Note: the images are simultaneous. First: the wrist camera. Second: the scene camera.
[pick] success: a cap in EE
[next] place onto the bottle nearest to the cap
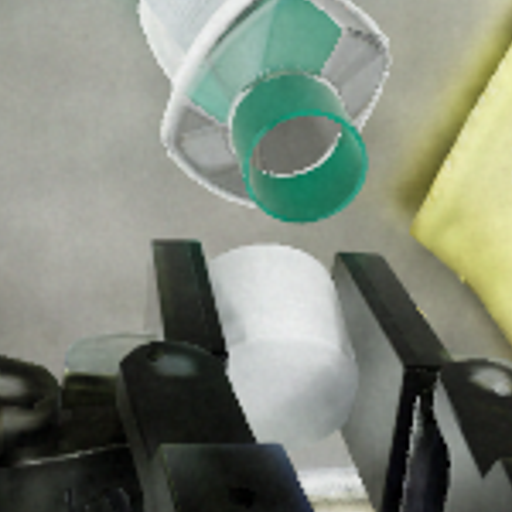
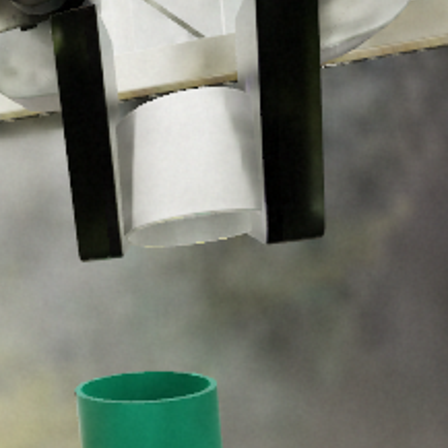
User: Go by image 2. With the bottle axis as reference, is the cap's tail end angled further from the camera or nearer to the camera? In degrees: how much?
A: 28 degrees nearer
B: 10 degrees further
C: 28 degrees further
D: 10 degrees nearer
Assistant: B

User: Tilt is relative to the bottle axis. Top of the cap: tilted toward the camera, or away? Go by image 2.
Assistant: Away

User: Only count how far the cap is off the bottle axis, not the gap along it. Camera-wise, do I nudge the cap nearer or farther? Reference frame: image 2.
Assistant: nearer

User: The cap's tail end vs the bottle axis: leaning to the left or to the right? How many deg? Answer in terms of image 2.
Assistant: 1 degree left
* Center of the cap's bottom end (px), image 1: [258, 304]
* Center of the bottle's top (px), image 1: [305, 168]
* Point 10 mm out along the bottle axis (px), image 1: [317, 195]
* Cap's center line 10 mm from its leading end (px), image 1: [267, 352]
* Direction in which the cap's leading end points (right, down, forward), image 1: [-0.03, -0.55, 0.83]
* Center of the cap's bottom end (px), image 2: [194, 230]
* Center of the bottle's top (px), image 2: [143, 385]
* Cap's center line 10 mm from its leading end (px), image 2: [187, 171]
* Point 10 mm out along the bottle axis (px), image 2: [137, 318]
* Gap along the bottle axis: 22 mm
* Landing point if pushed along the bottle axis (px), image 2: [206, 365]
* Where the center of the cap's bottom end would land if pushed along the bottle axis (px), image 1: [238, 232]
